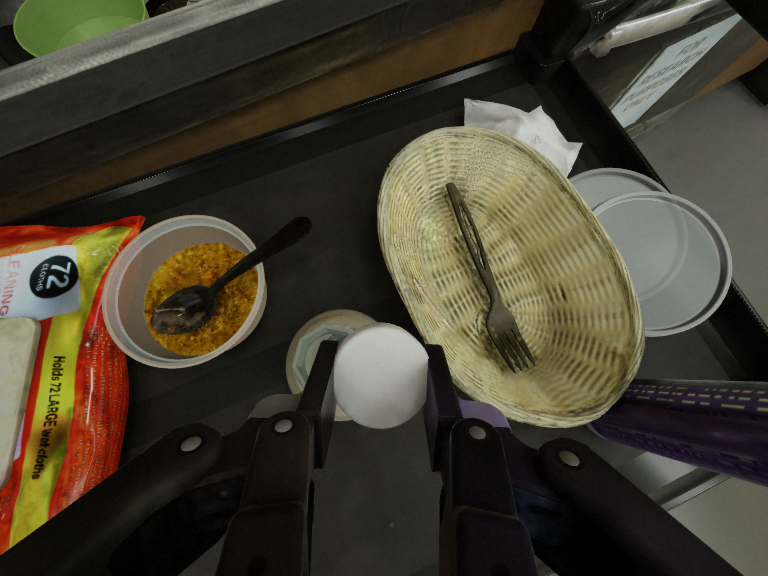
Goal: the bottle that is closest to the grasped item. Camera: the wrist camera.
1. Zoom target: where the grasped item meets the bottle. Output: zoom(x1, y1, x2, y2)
zoom(260, 250, 540, 530)
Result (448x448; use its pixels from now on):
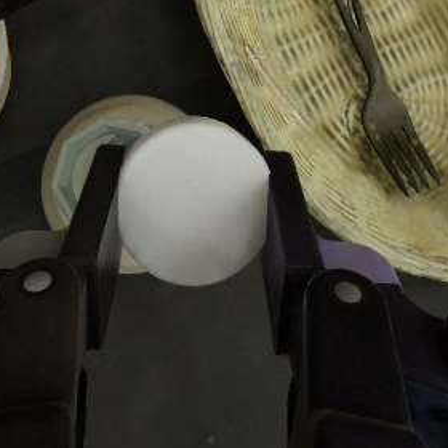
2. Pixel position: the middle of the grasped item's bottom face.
[191, 189]
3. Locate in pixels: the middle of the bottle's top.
[109, 175]
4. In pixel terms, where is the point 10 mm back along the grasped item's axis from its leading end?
[194, 199]
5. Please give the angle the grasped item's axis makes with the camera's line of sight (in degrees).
12.5°
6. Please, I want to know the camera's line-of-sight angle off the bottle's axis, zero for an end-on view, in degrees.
9.4°
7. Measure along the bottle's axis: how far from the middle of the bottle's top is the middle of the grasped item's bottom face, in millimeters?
Hard to tell from nearly end-on: roughly 5 to 19 mm. A side view would help.
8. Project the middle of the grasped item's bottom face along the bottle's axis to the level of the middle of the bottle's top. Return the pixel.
[191, 189]
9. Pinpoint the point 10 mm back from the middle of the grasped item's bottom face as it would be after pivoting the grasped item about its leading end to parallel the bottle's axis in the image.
[191, 189]
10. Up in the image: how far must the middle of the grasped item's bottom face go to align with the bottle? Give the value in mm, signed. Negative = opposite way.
3
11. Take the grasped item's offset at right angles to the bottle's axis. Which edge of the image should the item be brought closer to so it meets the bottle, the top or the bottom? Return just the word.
top
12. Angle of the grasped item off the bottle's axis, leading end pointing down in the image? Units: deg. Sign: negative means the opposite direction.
-12.6
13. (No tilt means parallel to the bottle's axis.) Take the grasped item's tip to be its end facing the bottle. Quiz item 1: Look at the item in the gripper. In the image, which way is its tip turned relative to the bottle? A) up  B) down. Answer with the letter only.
A
